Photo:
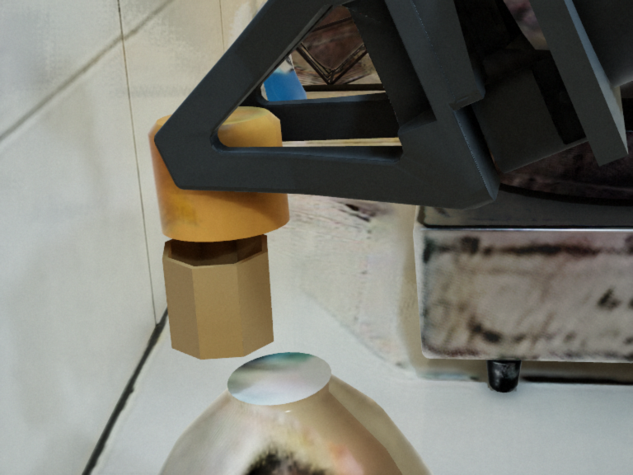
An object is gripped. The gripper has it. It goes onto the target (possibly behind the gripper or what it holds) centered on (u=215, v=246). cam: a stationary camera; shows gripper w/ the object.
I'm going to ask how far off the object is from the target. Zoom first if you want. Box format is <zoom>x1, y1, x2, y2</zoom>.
<zoom>110, 100, 320, 310</zoom>
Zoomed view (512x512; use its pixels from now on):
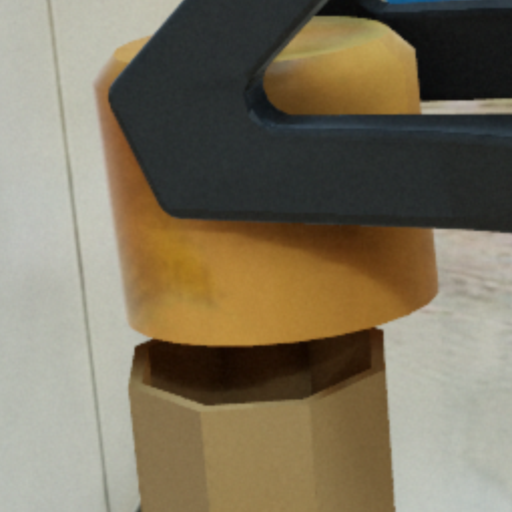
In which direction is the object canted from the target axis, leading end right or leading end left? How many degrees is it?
Right, 1 degree
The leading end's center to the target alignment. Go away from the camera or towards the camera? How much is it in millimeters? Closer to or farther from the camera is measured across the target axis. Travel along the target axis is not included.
Towards, 7 mm
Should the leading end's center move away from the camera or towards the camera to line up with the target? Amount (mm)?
Towards, 7 mm
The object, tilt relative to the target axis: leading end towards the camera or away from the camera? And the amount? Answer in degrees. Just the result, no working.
Towards, 6 degrees
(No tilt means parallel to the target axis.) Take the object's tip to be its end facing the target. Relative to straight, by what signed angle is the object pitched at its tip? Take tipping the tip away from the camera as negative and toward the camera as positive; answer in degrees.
+6°
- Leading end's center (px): (282, 300)
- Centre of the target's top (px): (258, 357)
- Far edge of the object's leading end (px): (279, 262)
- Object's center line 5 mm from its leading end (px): (278, 255)
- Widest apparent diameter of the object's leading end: 316 px
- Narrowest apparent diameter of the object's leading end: 80 px
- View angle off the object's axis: 75 degrees
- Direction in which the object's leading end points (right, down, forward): [0.07, 0.96, 0.28]
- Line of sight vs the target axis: 68 degrees
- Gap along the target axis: 3 mm
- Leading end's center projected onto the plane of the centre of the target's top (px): (285, 330)
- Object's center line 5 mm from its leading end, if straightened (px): (279, 257)
